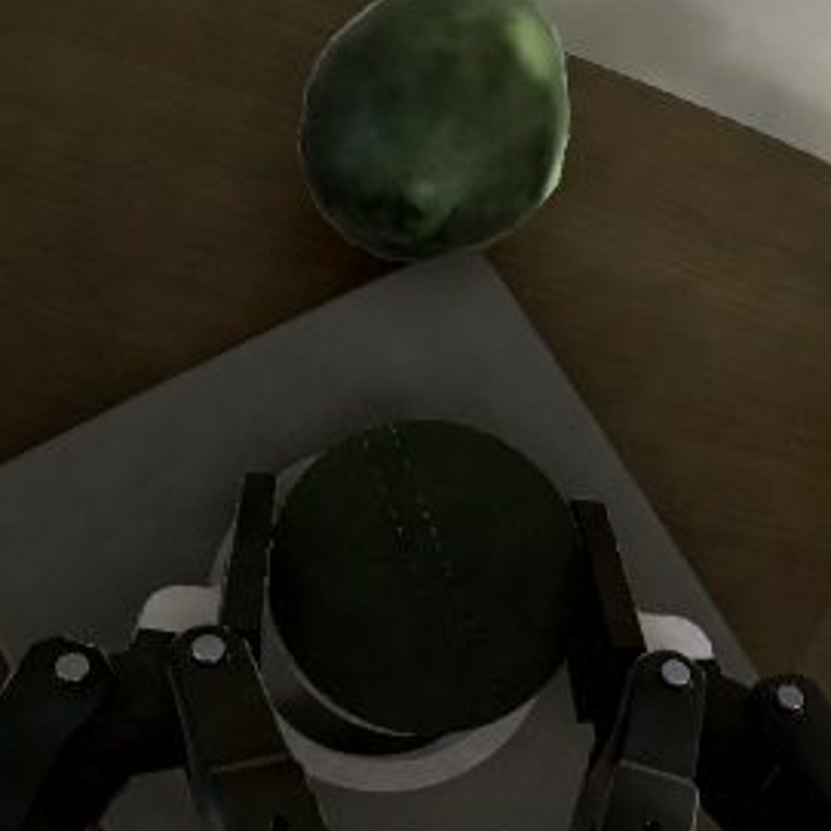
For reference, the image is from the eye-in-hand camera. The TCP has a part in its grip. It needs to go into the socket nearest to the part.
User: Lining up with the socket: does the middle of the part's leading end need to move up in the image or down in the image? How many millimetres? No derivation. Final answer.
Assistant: down, 4 mm
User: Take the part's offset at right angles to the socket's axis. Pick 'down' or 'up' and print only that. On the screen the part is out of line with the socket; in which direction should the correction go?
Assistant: down
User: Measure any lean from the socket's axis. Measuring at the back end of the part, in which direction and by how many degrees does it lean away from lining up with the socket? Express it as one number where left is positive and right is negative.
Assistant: +5°
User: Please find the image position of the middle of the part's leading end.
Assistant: (414, 592)
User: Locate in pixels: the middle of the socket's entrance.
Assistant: (386, 615)
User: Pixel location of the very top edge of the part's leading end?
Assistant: (415, 455)
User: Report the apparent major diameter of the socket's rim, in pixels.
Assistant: 293 px
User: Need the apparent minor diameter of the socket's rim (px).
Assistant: 284 px
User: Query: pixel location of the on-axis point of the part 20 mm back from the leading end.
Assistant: (429, 573)
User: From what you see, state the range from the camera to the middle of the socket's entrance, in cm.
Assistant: 17.3 cm
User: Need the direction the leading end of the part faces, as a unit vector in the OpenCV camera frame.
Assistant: [-0.19, 0.42, 0.89]
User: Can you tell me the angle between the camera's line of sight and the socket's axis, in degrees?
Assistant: 12°
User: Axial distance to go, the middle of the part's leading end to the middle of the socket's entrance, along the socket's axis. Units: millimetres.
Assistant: Hard to tell from nearly end-on: about 0 to 19 mm. A look from the side would settle it.
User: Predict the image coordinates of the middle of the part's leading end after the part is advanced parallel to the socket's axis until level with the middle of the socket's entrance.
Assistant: (407, 595)
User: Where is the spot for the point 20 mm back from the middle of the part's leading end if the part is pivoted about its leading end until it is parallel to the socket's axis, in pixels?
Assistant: (439, 579)
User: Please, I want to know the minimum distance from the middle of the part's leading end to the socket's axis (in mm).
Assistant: 6 mm
